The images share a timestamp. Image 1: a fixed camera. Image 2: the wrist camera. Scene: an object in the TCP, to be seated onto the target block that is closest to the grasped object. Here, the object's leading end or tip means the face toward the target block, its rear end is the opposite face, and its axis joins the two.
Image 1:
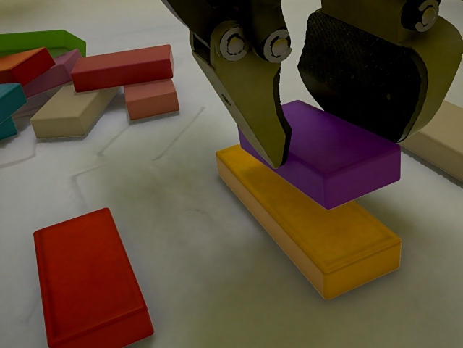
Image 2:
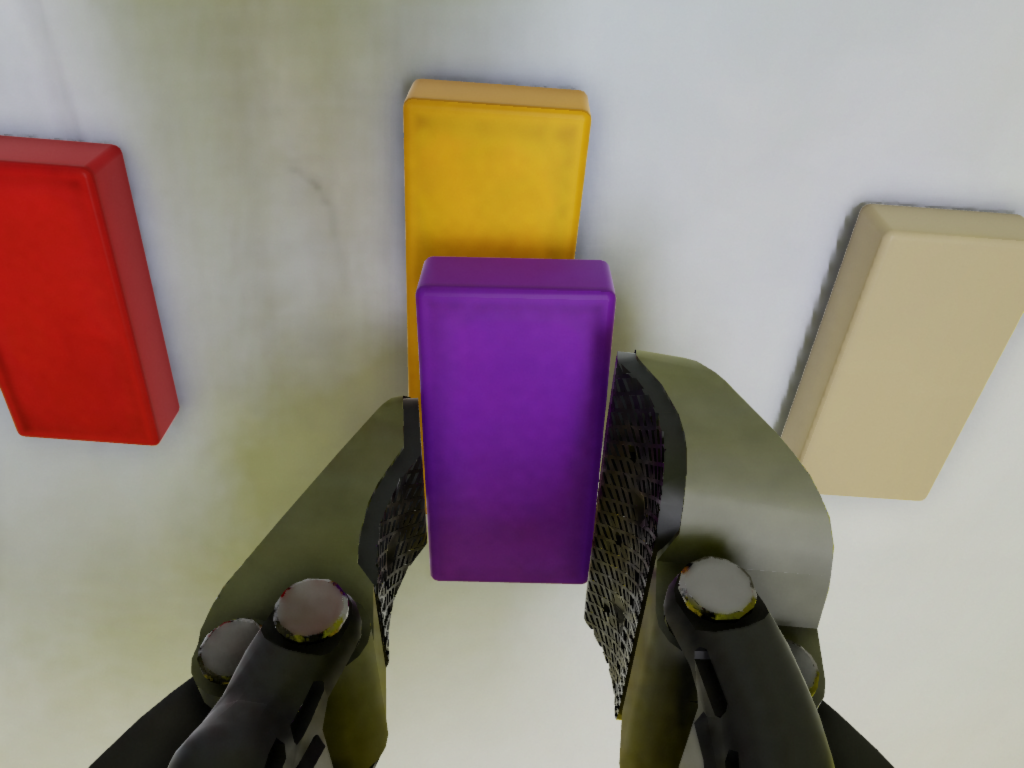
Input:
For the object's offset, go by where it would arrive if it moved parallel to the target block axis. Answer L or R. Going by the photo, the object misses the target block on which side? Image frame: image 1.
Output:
R
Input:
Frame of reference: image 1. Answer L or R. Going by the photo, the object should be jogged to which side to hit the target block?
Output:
L
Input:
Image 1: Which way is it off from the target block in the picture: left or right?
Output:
Right
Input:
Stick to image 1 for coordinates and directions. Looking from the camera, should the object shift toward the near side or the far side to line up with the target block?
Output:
Far side
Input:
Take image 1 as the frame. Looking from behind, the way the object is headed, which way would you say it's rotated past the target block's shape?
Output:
Counterclockwise.
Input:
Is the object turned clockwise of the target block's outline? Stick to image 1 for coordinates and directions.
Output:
No.
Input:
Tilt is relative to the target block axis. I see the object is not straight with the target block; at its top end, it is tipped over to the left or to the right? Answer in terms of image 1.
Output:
It is tipped to the left.
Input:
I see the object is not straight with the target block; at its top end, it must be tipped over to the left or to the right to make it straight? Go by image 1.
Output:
It must be tipped to the right.
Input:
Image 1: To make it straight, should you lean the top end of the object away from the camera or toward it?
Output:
toward
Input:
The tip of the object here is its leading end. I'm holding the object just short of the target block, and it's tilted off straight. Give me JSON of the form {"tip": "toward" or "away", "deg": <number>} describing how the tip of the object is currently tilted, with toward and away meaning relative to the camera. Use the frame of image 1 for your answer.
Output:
{"tip": "toward", "deg": 4}
